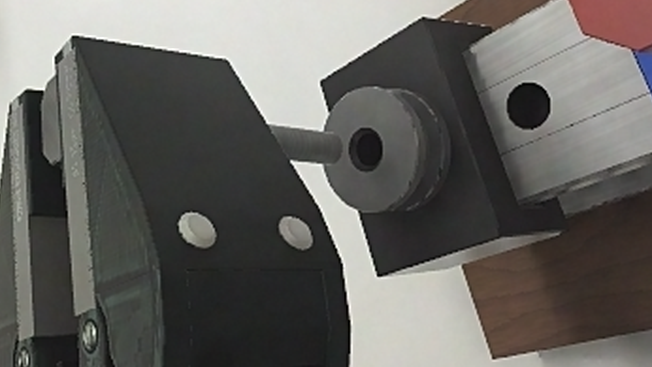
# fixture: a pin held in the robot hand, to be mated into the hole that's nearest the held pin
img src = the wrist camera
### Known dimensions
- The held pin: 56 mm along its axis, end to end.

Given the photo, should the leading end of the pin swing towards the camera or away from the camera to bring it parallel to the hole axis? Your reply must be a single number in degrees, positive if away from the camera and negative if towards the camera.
+4
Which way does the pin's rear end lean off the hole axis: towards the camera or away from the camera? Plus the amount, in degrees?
Away, 4°
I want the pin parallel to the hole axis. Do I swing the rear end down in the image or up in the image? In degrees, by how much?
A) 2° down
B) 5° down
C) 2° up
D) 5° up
B
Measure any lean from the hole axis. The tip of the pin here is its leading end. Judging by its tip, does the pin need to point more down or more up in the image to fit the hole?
up
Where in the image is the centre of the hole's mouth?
[365, 149]
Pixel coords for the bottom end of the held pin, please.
[334, 149]
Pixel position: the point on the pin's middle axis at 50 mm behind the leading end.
[91, 120]
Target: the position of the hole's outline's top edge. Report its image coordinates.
[365, 130]
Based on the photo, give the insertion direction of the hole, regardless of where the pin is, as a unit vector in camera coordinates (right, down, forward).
[0.84, 0.03, 0.54]
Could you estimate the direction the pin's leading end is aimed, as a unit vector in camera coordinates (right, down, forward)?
[0.87, 0.12, 0.48]
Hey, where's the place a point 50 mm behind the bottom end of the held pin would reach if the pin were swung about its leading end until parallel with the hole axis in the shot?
[99, 147]
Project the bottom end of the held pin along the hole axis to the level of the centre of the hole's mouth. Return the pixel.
[367, 149]
